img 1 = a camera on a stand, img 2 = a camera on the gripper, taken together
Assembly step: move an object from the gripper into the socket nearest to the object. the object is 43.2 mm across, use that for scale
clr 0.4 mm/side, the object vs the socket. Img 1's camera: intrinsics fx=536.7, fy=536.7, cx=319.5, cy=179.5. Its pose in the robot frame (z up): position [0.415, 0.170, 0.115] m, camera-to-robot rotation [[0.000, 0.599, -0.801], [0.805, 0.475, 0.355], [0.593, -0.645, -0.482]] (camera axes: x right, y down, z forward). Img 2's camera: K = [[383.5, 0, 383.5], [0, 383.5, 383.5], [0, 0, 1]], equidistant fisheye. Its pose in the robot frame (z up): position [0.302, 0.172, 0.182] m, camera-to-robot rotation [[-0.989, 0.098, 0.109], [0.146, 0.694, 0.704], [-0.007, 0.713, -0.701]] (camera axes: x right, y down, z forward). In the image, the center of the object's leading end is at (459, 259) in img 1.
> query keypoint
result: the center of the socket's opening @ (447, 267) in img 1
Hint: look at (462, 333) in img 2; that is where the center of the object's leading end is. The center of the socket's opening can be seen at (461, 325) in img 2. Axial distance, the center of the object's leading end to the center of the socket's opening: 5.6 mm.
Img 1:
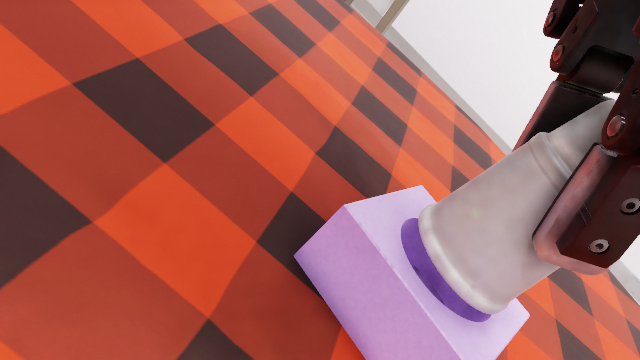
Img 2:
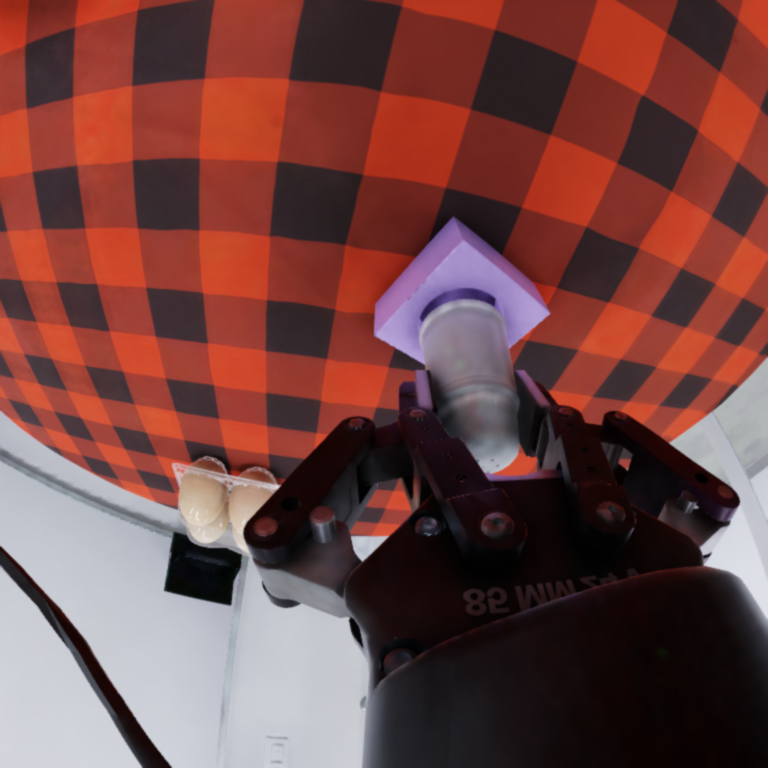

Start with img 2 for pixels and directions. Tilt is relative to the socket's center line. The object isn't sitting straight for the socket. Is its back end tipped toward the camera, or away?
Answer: Away

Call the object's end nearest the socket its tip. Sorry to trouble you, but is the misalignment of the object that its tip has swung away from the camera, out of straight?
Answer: No

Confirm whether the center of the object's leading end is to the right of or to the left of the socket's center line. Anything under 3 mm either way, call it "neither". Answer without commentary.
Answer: neither

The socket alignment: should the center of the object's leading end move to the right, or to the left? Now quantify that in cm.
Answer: 0.05 cm right

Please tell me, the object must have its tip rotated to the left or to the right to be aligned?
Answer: To the left.

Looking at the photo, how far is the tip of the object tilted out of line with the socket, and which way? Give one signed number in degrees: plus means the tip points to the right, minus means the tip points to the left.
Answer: 2°
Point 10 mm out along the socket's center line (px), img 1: (467, 250)
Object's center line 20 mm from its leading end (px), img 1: (506, 228)
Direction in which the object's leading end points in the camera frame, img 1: [-0.65, 0.59, 0.47]
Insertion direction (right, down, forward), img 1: [-0.59, 0.64, 0.48]
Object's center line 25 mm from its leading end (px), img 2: (469, 371)
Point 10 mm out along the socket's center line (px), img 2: (464, 337)
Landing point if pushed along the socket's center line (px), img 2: (461, 326)
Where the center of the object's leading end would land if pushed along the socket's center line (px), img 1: (448, 268)
